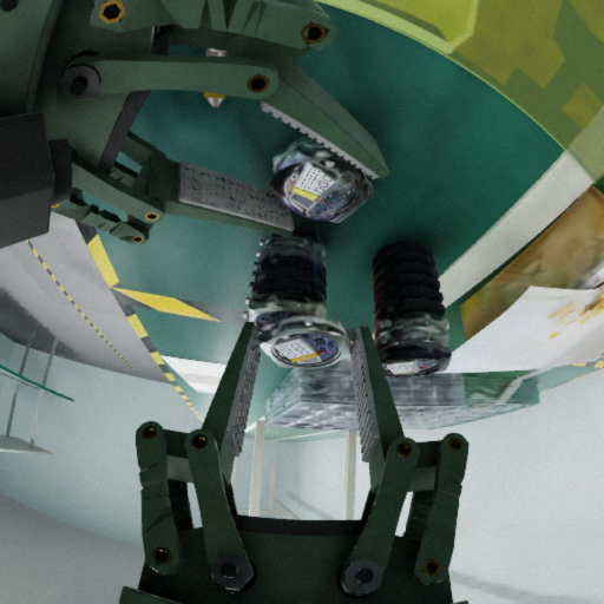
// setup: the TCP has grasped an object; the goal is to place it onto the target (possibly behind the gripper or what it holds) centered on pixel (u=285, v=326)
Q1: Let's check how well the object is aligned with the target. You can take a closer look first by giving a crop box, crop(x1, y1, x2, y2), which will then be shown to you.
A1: crop(180, 230, 390, 440)
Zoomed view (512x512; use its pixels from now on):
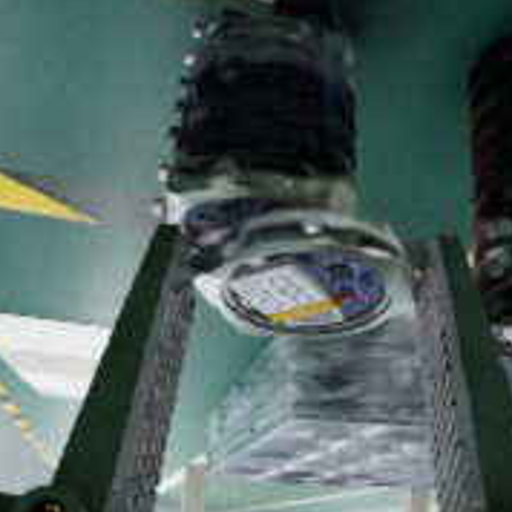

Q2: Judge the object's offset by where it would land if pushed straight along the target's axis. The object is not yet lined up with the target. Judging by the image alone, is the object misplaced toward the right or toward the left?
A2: Toward the right

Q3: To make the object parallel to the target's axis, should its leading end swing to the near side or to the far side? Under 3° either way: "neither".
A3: near side

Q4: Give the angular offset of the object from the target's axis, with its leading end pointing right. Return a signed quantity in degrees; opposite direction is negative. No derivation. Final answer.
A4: -1
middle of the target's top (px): (257, 236)
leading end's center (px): (307, 261)
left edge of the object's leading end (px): (213, 255)
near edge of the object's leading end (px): (314, 205)
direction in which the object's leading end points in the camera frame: [0.04, -0.78, 0.62]
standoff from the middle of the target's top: 5.5 mm
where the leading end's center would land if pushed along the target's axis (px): (309, 239)
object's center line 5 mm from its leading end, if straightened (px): (306, 281)
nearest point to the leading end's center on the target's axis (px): (255, 258)
